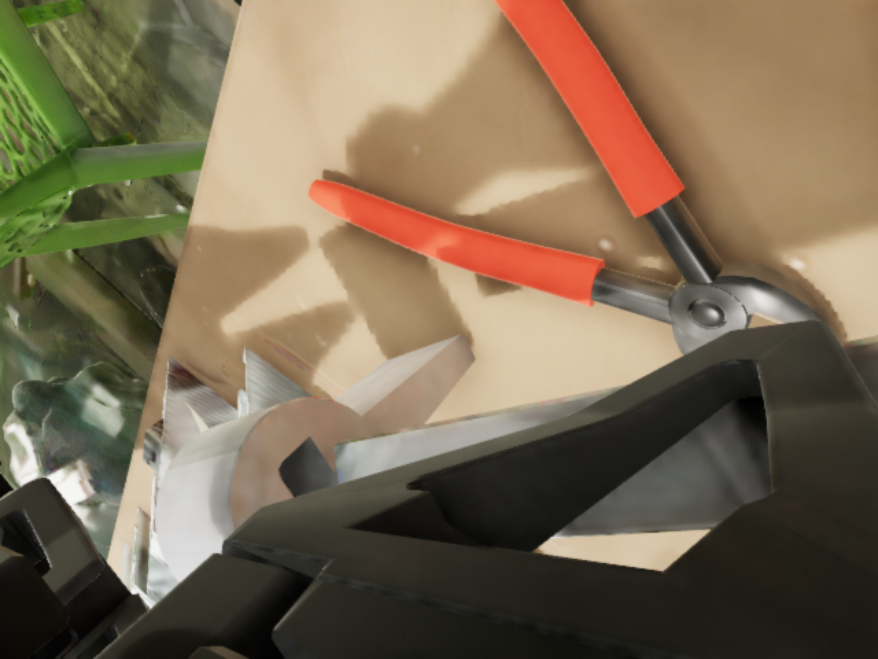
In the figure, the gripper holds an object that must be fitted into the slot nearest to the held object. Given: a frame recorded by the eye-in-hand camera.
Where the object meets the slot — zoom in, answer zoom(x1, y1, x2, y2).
zoom(240, 400, 460, 620)
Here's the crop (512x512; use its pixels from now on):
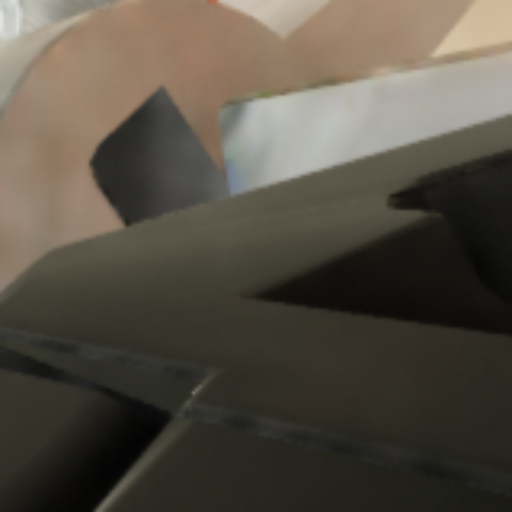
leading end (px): [269, 215]
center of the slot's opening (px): [193, 226]
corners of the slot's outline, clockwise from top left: [79, 159], [162, 84], [297, 287], [225, 371]
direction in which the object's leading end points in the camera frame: [-0.78, 0.23, 0.58]
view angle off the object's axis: 45°
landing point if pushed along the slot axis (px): [197, 226]
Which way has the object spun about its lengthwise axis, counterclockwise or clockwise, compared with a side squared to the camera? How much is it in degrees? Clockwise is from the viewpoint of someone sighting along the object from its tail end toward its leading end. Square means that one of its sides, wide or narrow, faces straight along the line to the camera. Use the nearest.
6° counterclockwise
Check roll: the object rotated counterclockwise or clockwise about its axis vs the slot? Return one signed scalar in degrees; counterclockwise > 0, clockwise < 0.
-27
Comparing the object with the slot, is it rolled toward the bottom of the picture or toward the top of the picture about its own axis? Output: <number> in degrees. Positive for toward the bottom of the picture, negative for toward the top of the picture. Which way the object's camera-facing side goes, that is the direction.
-27
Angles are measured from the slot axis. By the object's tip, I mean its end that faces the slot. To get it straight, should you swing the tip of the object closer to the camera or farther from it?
farther
